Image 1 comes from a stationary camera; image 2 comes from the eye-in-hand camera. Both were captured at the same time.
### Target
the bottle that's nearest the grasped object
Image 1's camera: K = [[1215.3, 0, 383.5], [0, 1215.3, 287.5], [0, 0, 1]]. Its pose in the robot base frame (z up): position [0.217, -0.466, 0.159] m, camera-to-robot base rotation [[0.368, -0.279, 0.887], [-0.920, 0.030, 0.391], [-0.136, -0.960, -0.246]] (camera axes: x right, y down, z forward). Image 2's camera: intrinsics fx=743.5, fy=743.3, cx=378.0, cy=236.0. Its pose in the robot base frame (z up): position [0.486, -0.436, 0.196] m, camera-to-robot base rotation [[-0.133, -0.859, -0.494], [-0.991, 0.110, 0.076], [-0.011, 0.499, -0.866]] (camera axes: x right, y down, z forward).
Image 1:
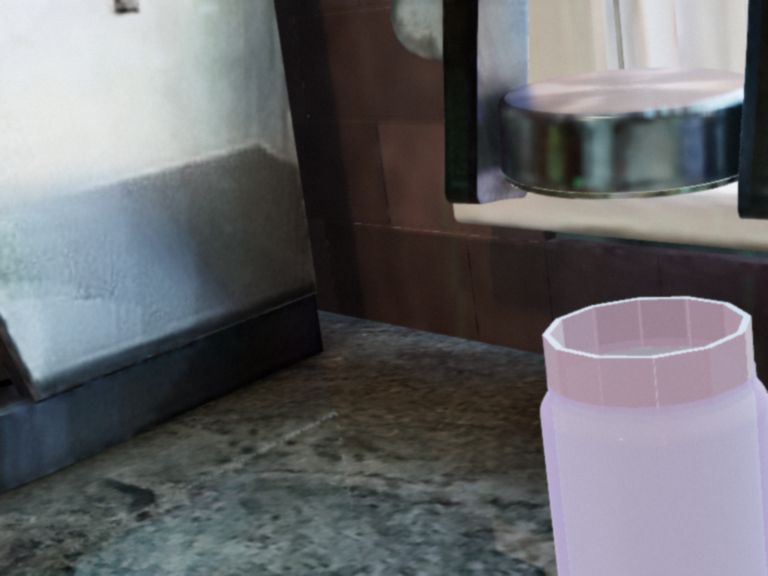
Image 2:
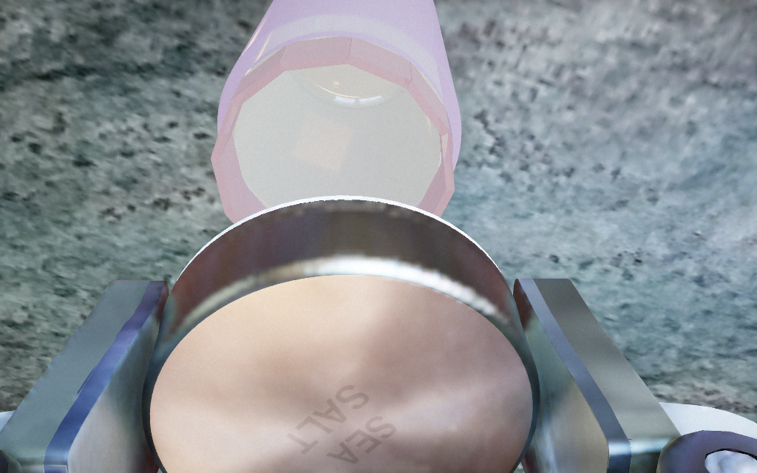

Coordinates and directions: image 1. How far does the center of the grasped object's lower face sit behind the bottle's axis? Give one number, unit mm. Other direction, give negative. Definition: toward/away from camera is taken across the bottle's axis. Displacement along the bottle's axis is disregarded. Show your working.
Image 1: leading end at (629, 167), bottle at (645, 325)
Image 2: leading end at (342, 347), bottle at (333, 173)
Let g be the gap along the axis, d the offset away from image 1's camera, and s the offset to the right in image 1
s ≈ -0.3 mm
In image 1 it looks 27.8 mm out along the axis: 0.95 g + 0.3 d = 27.8
In image 2 it looks 21.5 mm out along the axis: 0.43 g - 0.79 d - 0.43 s = 21.5
Solving: g = 32.3 mm, d = -9.5 mm
Answer: -9.5
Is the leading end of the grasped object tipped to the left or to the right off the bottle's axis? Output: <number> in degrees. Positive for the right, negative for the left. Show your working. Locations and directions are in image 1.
Leading end at (629, 167)
10 mm back along its center line: (627, 110)
If it were straight, that would be at (624, 110)
The difference has a component of 3.1 px to the right
At about 5.91 px/mm, that's 3.1 / 5.91 = 0.5 mm
Its back end leans asin(0.5 / 10) = 3° that way, so its leading end points to the left
Answer: -3
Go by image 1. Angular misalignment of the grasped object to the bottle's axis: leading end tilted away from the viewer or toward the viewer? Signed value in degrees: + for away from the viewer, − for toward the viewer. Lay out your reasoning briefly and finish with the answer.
Leading end at (629, 167)
10 mm back along its center line: (627, 110)
If it were straight, that would be at (624, 110)
The difference has a component of 0.5 px toward the viewer
At about 0.75 px/mm, that's 0.5 / 0.75 = 0.7 mm
Its back end leans asin(0.7 / 10) = 4° that way, so its leading end points away from the viewer
Answer: 4
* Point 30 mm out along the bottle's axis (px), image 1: (631, 169)
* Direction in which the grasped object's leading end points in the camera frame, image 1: [0.10, 0.94, 0.32]
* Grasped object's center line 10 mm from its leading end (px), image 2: (343, 404)
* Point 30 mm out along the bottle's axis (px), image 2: (318, 277)
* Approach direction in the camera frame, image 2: [0.01, -0.50, 0.87]
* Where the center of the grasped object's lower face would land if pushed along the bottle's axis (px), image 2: (352, 224)
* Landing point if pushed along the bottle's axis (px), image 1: (644, 341)
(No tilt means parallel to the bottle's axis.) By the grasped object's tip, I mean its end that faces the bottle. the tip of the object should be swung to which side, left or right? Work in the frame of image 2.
right
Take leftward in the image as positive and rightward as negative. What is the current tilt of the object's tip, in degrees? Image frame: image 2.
4°
